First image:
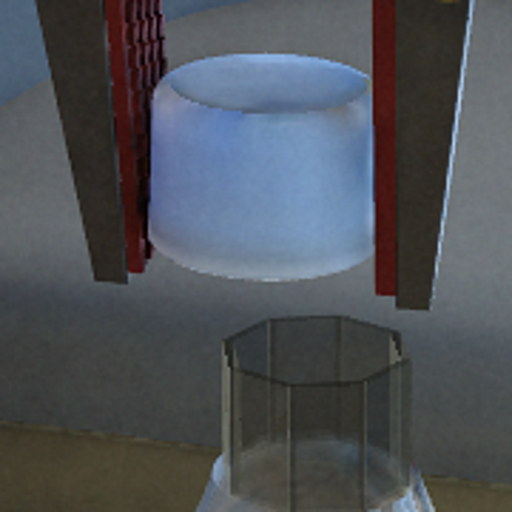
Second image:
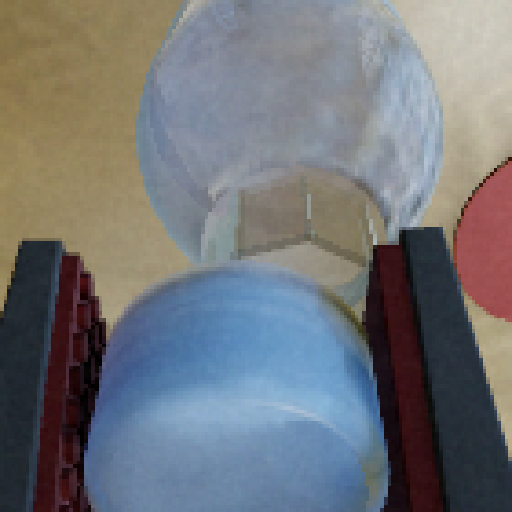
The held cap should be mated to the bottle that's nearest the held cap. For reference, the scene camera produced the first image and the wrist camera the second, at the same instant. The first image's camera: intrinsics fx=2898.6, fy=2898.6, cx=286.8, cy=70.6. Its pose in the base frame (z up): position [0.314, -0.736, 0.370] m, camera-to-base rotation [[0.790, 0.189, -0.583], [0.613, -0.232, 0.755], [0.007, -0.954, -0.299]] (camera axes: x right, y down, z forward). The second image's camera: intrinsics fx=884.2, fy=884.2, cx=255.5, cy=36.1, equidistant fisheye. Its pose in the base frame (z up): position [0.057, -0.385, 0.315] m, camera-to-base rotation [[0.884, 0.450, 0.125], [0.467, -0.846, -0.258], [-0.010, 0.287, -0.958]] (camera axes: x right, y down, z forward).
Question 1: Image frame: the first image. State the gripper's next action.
Shift the held cap 0.7 cm to the right and 0.4 cm nearer to the camera. Then push it straight on.
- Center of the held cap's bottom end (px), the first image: (265, 241)
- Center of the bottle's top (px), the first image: (315, 349)
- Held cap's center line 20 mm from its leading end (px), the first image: (268, 101)
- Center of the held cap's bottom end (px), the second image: (238, 367)
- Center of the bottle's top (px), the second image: (297, 317)
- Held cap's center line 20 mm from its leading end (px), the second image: (236, 484)
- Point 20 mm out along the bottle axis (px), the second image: (302, 412)
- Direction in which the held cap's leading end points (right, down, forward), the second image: [0.00, -0.28, 0.96]
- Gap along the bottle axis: 1.4 cm
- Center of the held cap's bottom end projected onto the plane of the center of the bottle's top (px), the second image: (241, 302)
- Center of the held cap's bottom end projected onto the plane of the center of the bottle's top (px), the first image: (264, 338)
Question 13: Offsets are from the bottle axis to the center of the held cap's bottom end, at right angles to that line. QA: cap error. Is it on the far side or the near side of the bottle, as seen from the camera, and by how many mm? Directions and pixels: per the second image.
Near side, 2 mm
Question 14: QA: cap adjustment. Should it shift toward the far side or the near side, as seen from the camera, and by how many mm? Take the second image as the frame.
Far side, 2 mm
